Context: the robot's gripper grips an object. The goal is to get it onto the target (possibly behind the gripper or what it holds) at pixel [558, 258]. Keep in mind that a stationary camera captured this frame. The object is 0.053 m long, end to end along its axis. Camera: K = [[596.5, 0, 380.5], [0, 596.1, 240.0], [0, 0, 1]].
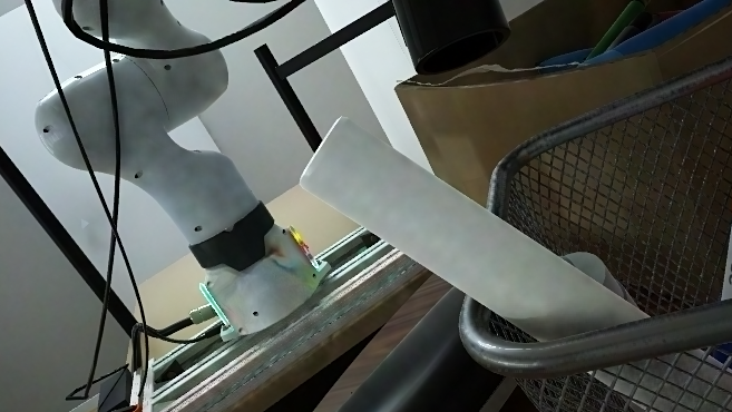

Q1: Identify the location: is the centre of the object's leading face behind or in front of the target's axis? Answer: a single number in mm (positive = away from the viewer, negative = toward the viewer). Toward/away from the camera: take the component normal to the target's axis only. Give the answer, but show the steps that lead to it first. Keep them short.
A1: Lower end at [463, 53], target at [558, 258]
Gap along the axis ≈ 45.5 mm
Pushed straight on, it lands at [551, 253]
Its miss has a component of 7.6 px away from the viewer
Scale that way ≈ 2.33 px/mm
Offset = 7.6 / 2.33 = 3.3 mm
Final answer: 3.3
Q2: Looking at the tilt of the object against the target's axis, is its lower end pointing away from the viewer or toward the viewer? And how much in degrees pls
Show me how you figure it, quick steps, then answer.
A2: If it were straight, the object would be seen about 82° from end-on
It's seen about 106° from end-on
Its top leans 106 - 82 = 24° away from the viewer, so its lower end points toward the viewer
Final answer: Toward, 24 deg
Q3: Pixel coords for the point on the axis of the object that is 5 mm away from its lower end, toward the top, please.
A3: [453, 27]
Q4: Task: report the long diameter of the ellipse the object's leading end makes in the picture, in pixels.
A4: 104 px
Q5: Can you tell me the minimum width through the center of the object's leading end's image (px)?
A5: 29 px
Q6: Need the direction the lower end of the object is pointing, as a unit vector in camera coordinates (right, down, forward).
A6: [0.33, 0.94, -0.04]
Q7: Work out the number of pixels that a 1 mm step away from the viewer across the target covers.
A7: 2.4
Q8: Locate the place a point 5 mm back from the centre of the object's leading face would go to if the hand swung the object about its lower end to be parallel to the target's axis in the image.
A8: [451, 27]
